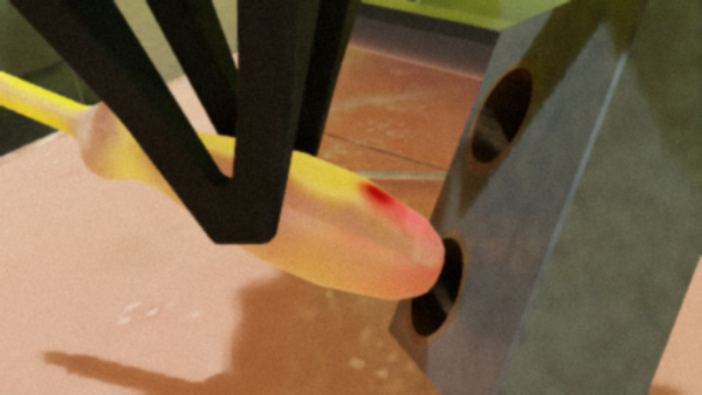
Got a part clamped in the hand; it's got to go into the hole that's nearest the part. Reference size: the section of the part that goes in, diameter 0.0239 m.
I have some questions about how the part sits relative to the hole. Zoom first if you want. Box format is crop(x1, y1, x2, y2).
crop(220, 45, 570, 395)
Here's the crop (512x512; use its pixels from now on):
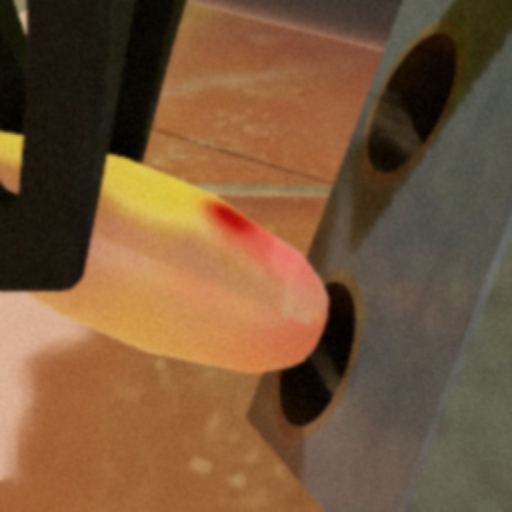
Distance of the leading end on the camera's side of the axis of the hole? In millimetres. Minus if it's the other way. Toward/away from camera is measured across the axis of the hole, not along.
2.4
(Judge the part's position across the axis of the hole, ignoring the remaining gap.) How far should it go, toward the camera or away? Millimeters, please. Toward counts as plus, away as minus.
-2.4 mm
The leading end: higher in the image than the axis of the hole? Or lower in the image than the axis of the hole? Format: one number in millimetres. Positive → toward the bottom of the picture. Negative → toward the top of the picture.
-3.6
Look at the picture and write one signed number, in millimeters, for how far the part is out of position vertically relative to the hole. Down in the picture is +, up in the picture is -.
-3.6 mm
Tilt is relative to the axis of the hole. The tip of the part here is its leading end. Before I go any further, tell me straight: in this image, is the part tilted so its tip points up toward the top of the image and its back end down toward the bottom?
No
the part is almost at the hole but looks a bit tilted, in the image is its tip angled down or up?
its tip is angled down.
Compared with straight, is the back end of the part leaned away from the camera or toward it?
Away from the camera
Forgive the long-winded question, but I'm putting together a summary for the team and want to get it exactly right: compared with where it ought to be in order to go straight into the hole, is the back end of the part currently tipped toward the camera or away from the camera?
Away
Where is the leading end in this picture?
[322, 332]
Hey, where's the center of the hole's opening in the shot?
[315, 352]
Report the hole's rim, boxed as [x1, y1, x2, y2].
[279, 281, 355, 426]
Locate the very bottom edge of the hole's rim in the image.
[291, 424]
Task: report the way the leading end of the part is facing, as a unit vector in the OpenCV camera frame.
[0.92, 0.38, -0.06]
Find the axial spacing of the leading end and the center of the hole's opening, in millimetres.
1.0 mm
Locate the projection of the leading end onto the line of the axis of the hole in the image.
[309, 350]
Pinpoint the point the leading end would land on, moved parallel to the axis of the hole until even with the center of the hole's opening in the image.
[327, 334]
